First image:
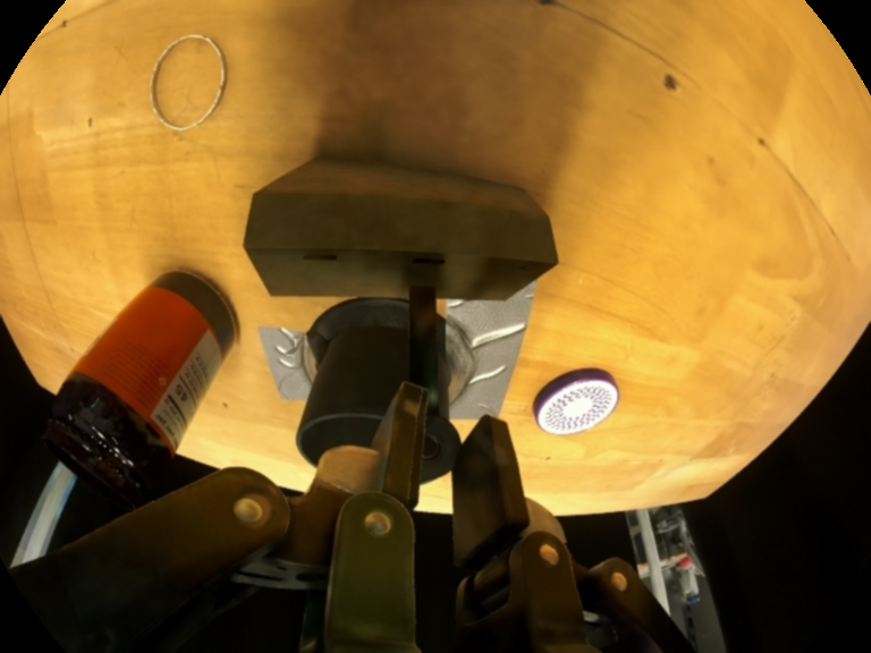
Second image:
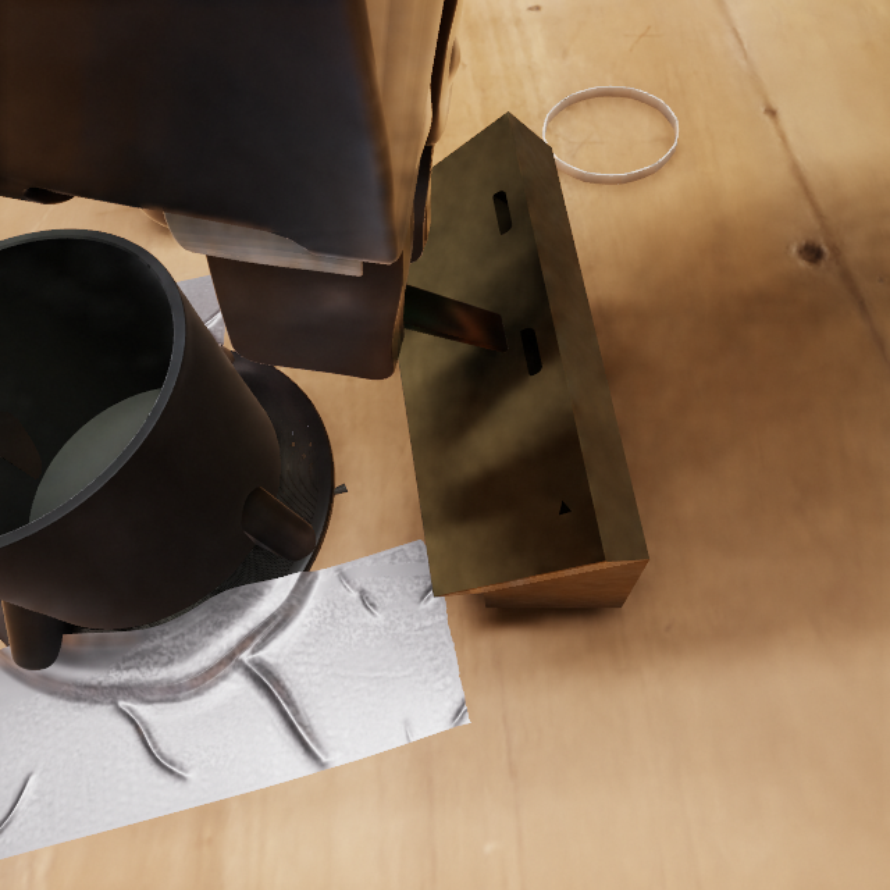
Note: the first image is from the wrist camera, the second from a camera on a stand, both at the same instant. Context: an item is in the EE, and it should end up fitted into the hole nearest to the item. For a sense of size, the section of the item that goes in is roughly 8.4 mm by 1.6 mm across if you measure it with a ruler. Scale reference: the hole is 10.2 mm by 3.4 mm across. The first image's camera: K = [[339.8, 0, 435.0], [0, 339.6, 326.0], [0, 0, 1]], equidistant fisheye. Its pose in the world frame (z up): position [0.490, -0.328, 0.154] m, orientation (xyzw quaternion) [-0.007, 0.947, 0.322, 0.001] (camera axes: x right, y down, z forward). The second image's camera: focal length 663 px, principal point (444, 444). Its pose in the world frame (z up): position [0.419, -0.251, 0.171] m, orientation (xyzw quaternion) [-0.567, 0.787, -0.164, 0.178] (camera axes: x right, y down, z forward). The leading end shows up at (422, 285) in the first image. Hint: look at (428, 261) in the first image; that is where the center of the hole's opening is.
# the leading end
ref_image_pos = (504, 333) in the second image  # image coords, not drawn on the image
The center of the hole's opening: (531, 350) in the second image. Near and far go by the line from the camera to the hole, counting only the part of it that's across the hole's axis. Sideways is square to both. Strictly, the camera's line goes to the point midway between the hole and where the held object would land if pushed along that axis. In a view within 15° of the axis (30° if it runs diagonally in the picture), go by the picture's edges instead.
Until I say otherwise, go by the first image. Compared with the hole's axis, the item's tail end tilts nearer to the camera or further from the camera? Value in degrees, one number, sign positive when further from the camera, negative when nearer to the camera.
6

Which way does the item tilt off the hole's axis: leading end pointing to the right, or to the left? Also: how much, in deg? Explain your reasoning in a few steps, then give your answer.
Leading end at (422, 285)
50 mm back along its center line: (428, 455)
If it were straight, that would be at (432, 458)
The difference has a component of 4.5 px to the left
At about 3.53 px/mm, that's 4.5 / 3.53 = 1.3 mm
Its tail end leans asin(1.3 / 50) = 1° that way, so its leading end points to the right
=> 1° right
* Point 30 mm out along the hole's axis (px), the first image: (434, 359)
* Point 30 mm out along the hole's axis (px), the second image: (432, 312)
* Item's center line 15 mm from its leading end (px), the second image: (448, 317)
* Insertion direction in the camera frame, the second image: [0.65, 0.11, 0.75]
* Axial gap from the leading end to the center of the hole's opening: 7.8 mm
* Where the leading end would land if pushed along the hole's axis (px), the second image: (526, 342)
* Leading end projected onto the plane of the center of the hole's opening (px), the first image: (421, 261)

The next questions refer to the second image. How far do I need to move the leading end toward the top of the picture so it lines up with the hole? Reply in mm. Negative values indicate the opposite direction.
-1.2
